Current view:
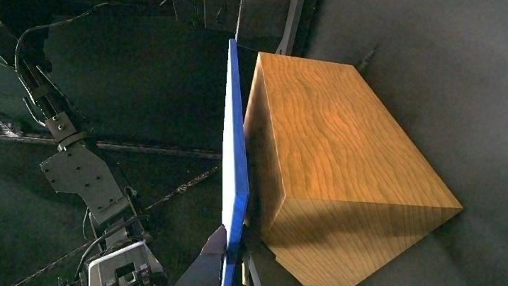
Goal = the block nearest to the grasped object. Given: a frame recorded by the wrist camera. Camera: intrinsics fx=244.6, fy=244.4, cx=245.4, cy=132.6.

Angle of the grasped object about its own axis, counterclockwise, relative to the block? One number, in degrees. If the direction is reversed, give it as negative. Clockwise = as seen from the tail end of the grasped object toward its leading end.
0.8

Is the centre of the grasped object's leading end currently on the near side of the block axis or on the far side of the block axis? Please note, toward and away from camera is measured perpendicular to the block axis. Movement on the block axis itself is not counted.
Near side

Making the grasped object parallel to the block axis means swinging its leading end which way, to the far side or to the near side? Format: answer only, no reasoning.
Far side

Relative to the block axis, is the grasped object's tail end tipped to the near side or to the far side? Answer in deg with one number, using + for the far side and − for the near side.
1.5

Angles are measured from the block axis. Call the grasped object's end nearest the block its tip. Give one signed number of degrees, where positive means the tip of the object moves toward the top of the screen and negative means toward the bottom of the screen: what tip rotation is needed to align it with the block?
-3.4

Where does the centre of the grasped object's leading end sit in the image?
[233, 154]

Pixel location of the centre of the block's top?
[251, 158]

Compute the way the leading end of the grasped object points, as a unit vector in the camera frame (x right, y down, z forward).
[0.99, 0.04, 0.12]

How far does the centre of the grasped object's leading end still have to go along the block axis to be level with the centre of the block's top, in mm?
18.2 mm

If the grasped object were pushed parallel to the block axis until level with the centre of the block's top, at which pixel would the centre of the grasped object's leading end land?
[254, 156]

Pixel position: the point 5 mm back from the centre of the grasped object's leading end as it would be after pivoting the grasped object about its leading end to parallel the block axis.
[227, 154]
